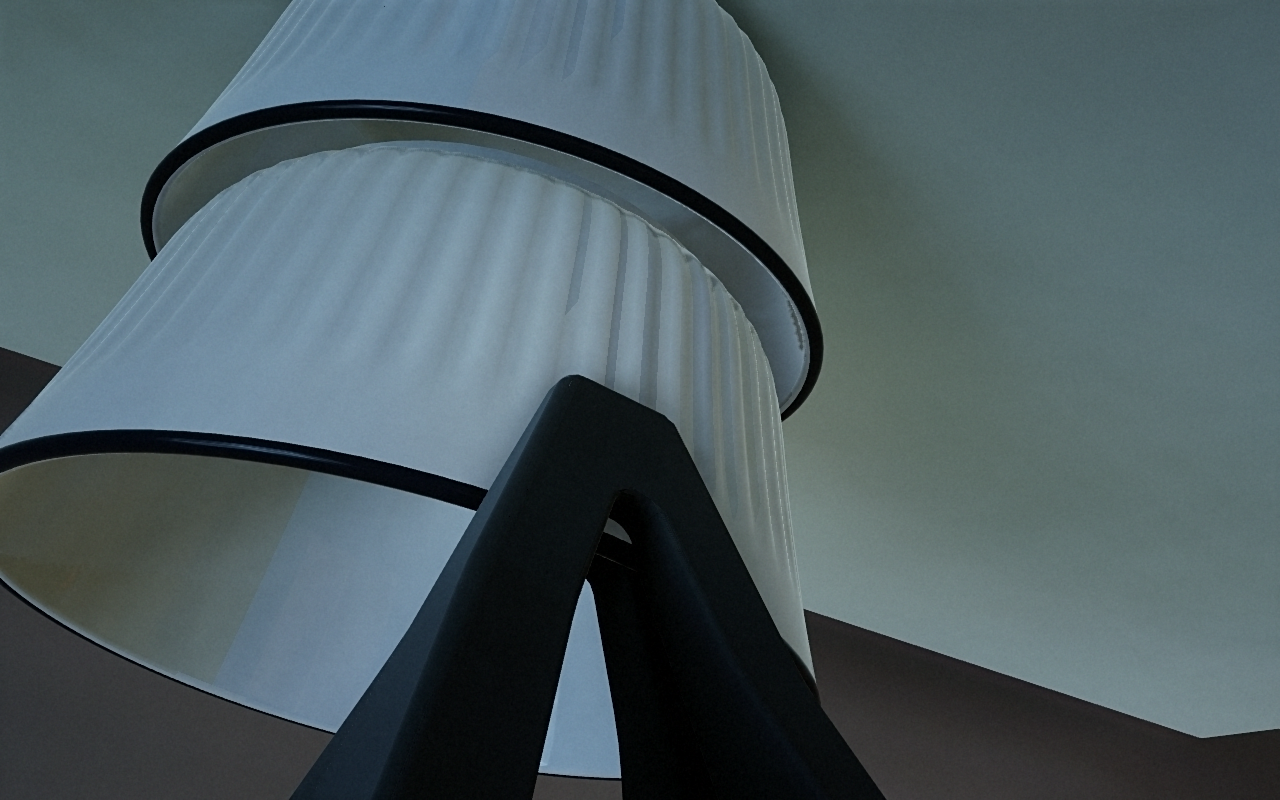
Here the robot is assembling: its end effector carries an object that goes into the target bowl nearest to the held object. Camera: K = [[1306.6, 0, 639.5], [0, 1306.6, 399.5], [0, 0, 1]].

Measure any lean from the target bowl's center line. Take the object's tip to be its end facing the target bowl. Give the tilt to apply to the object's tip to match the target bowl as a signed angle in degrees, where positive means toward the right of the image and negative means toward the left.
-2°

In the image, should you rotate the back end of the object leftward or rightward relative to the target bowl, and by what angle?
Rightward, 2°

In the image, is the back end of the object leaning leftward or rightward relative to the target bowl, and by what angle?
Leftward, 2°

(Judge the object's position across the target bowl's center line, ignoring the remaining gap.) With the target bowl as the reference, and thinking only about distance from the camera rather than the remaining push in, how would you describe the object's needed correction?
Further from the camera

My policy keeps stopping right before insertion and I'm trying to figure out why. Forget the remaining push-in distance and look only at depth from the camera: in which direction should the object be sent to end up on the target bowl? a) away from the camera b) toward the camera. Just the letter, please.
a

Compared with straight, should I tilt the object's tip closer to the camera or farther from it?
Closer to the camera.

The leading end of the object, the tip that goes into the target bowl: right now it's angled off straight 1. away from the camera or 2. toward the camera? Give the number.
1

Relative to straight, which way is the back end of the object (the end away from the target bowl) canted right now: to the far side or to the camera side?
Camera side
